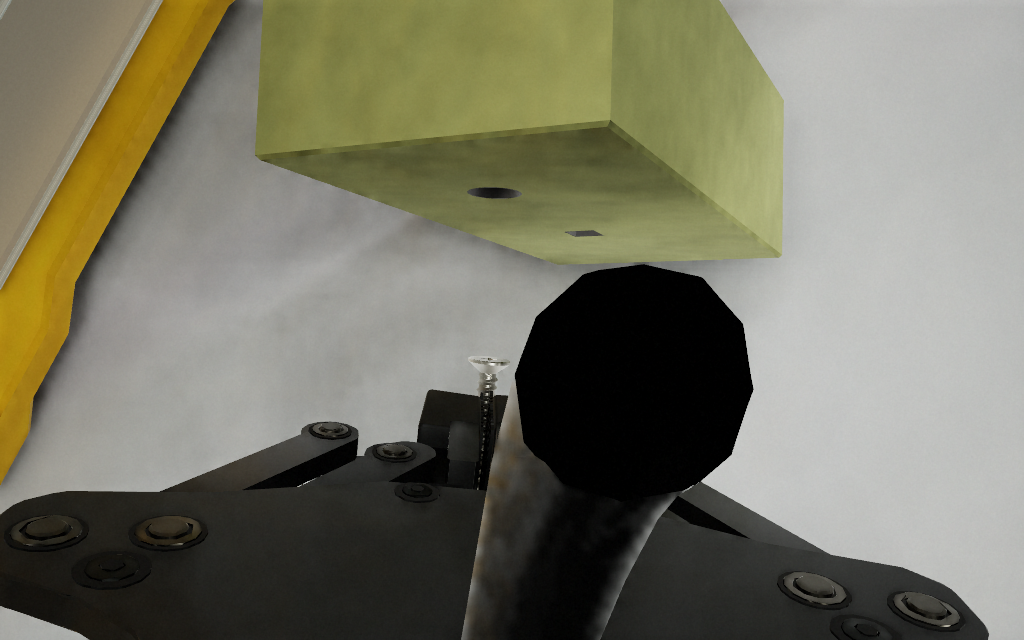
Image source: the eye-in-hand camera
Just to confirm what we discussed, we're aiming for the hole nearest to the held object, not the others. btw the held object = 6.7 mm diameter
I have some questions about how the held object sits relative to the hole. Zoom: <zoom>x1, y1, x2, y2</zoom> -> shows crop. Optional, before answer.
<zoom>380, 90, 720, 430</zoom>
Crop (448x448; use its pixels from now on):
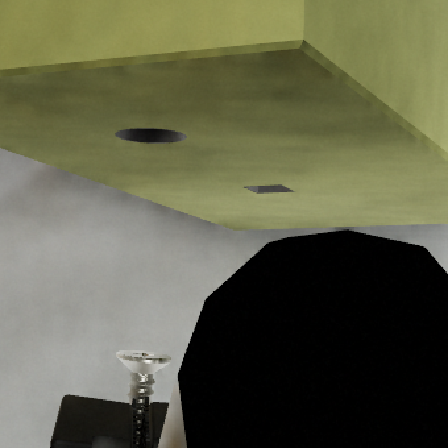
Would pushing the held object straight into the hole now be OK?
No. Swing the held object's rear end 3.7° right and 9.7° towards the camera, pivoting on its leading end. Move the held object 2.2 mm towards the camera. Then slide it straight in.
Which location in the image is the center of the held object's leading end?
[144, 354]
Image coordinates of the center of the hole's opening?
[150, 135]
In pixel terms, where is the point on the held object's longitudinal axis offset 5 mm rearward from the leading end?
[140, 395]
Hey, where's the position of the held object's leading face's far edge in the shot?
[144, 351]
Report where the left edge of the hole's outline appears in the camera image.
[117, 134]
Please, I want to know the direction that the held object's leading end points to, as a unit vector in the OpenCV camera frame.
[0.10, -0.99, -0.09]
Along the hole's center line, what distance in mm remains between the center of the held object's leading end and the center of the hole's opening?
26.1 mm
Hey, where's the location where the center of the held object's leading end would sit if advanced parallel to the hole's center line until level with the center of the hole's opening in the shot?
[151, 139]
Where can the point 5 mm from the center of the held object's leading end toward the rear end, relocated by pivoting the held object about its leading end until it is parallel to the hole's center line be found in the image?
[142, 396]
